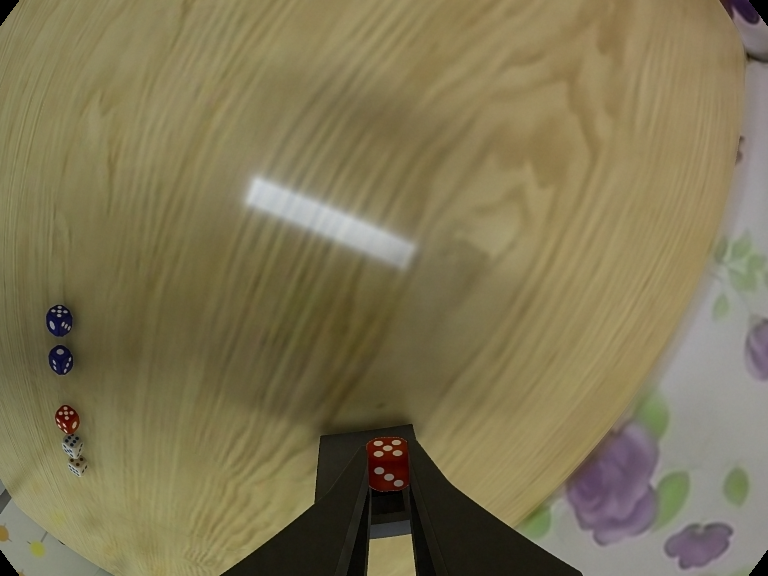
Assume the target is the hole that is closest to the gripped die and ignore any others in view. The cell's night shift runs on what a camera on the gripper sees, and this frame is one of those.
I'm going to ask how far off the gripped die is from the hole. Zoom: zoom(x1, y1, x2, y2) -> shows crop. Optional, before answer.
zoom(330, 440, 450, 560)
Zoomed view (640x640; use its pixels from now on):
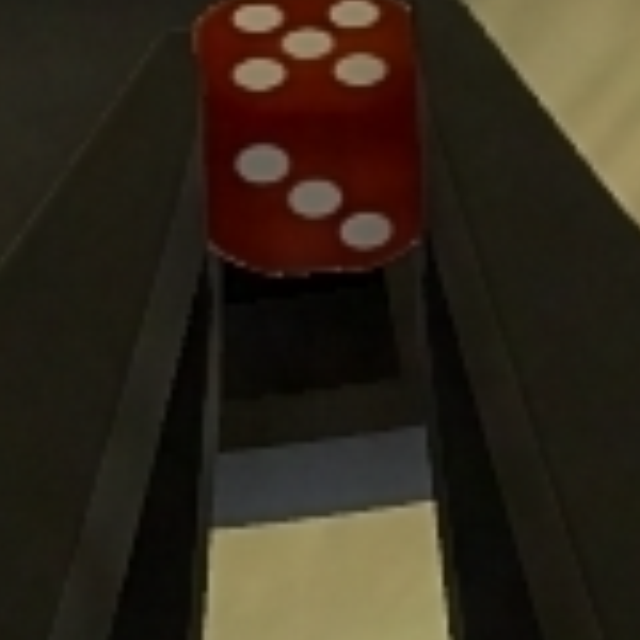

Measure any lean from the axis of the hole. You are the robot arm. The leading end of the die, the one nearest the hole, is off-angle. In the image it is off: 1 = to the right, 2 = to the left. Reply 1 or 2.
2

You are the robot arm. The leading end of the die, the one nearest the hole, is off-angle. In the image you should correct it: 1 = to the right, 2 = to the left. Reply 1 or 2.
1

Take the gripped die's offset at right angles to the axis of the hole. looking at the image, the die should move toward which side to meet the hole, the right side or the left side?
the left side

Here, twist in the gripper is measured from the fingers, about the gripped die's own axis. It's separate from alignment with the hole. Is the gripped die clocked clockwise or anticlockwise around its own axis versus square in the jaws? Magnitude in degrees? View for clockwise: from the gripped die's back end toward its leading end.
2° anticlockwise

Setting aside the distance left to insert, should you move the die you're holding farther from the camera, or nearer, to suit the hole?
Farther

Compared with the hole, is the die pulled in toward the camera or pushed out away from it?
Pulled in

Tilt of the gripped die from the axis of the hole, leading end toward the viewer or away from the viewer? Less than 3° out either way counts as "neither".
toward

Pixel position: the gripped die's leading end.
[313, 206]

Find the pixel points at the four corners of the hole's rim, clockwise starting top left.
[185, 250], [376, 224], [402, 377], [194, 405]

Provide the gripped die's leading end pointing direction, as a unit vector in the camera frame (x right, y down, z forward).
[0.03, 0.99, 0.14]

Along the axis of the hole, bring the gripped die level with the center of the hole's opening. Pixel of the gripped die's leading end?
[340, 342]
